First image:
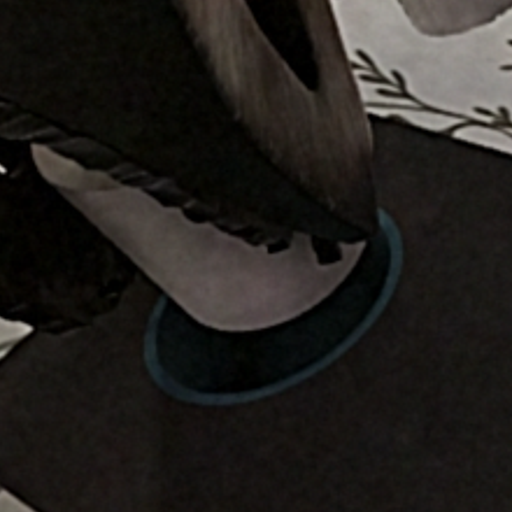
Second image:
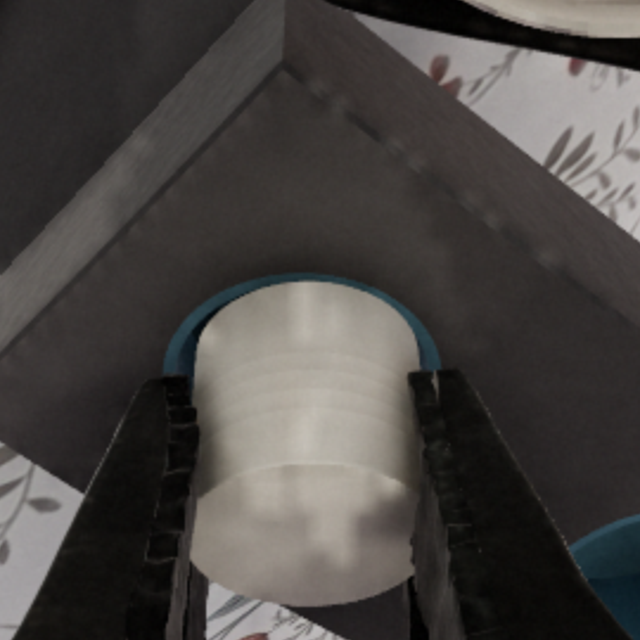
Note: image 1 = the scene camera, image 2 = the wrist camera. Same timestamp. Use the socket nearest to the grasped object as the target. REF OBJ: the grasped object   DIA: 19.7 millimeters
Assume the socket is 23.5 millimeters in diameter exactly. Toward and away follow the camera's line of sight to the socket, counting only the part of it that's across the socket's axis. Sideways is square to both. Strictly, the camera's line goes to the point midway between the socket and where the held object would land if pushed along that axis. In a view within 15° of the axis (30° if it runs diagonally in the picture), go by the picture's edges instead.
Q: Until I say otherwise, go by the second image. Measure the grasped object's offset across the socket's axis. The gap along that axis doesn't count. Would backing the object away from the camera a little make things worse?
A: No
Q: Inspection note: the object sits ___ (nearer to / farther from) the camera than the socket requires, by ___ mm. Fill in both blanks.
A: Nearer to, 4.5 mm
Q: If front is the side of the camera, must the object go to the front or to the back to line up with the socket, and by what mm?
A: To the back, 4.5 mm.
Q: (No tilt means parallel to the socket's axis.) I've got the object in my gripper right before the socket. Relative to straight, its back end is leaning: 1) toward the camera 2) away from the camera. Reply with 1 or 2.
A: 2
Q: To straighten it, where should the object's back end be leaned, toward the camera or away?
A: It should be leaned toward the camera.
